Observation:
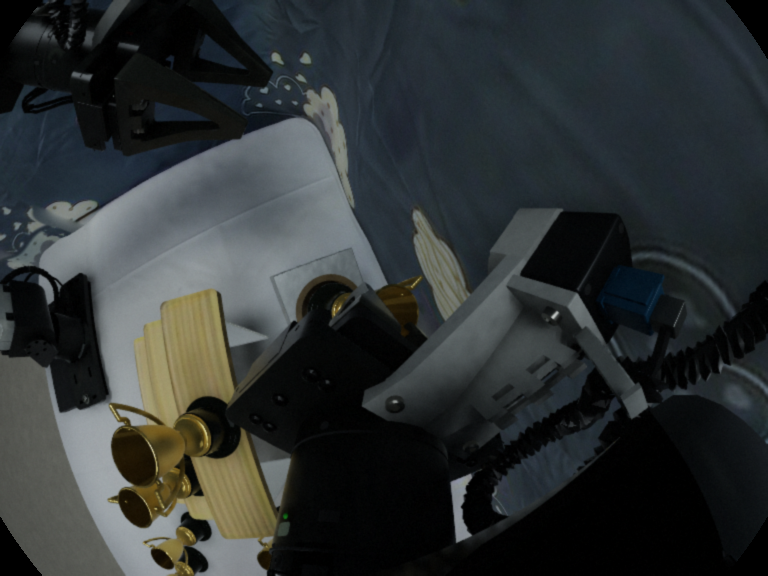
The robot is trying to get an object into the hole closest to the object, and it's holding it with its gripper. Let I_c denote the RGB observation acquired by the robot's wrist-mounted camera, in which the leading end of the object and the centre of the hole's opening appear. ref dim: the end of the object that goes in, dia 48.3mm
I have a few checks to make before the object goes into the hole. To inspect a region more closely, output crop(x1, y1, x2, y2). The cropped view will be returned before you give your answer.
crop(260, 220, 420, 380)
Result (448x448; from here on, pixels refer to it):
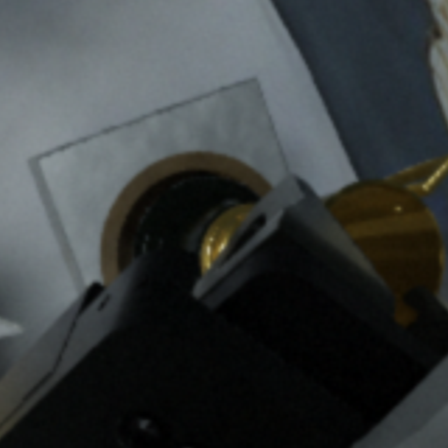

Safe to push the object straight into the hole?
Not yet. Swing the object's rear end 6° down in the image, pivoting on its leading end. Then guide it straight in.

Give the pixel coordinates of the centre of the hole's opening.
[200, 254]

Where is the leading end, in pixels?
[211, 258]

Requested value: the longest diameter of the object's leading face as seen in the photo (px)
163 px

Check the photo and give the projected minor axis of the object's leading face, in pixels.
152 px

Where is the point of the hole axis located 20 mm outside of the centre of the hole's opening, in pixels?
[220, 260]

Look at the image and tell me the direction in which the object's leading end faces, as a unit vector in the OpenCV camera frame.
[-0.49, 0.07, 0.87]

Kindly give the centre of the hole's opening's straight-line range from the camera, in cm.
26.6 cm
